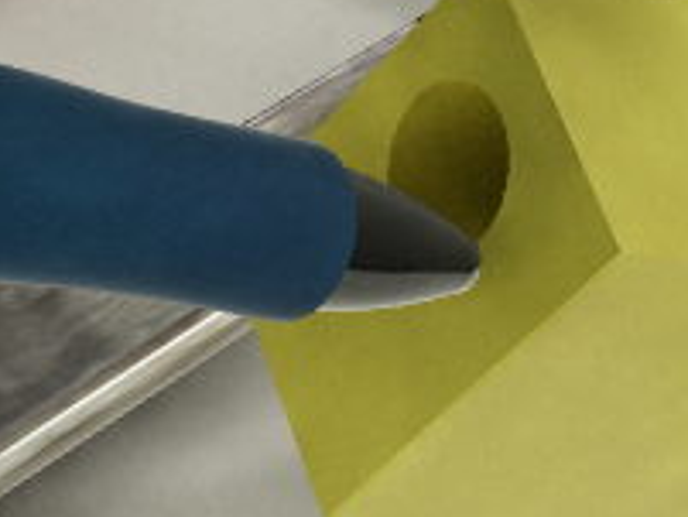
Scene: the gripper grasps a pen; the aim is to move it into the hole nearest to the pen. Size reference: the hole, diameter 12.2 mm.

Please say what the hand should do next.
Tilt the pen's back end 4 degrees down in the image and 4 degrees away from the camera, pivoting on its leading end. Move the pen 6.3 mm up in the image and 3.4 mm away from the camera. Then guide it straight in.
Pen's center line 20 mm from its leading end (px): (239, 220)
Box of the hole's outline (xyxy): [388, 78, 509, 257]
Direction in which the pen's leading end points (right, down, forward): [0.65, 0.15, 0.74]
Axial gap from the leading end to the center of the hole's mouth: 0.9 mm
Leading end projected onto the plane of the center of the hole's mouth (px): (471, 264)
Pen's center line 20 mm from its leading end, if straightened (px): (220, 242)
